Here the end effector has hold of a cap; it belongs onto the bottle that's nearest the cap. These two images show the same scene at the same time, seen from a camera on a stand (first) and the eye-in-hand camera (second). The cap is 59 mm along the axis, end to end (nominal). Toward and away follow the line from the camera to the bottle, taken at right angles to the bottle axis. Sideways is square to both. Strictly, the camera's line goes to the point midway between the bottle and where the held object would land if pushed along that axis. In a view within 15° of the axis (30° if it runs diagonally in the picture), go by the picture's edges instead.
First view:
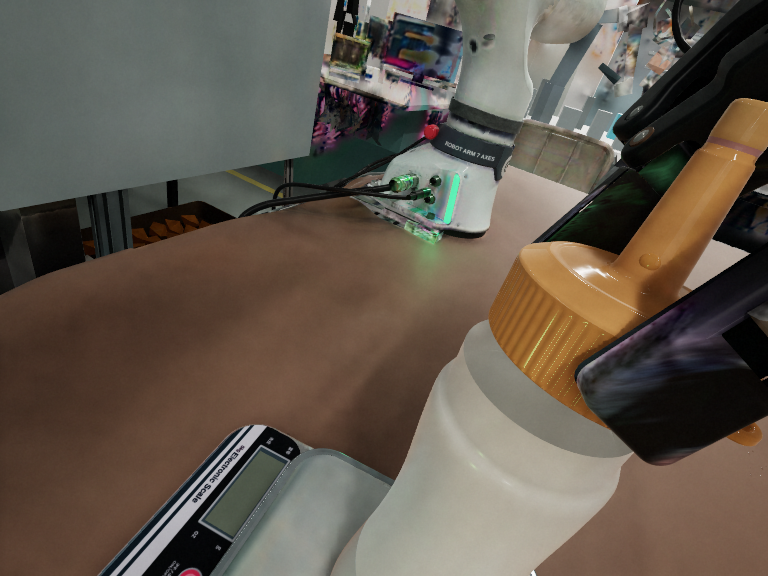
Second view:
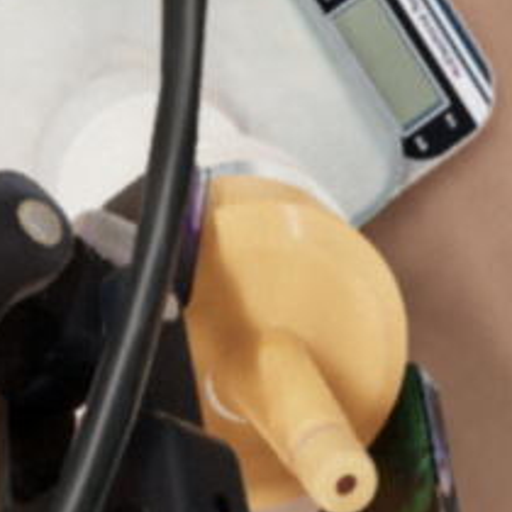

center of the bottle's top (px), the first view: [529, 409]
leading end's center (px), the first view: [591, 357]
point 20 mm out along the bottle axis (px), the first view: [562, 355]
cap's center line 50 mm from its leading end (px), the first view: [727, 155]
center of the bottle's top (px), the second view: [229, 268]
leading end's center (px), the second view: [232, 319]
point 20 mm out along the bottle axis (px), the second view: [253, 294]
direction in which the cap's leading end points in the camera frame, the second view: [-0.23, -0.11, 0.97]
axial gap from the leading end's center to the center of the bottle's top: 22.4 mm
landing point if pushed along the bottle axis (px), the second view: [207, 288]
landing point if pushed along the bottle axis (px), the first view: [550, 417]
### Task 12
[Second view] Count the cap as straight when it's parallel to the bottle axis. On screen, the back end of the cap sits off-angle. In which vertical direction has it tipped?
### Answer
Down
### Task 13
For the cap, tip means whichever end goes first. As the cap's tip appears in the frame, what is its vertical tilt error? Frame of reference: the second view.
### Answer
Tip tilted up
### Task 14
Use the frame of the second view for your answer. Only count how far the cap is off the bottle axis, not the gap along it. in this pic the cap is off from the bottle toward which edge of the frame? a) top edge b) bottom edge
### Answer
b
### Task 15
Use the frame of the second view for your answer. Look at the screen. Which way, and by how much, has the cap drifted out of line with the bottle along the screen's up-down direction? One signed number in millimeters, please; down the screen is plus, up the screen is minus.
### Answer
+3.8 mm
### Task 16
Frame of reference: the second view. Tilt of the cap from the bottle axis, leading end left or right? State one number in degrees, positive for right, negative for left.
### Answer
-1.4
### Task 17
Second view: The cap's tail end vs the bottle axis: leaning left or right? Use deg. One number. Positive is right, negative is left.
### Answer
1.4
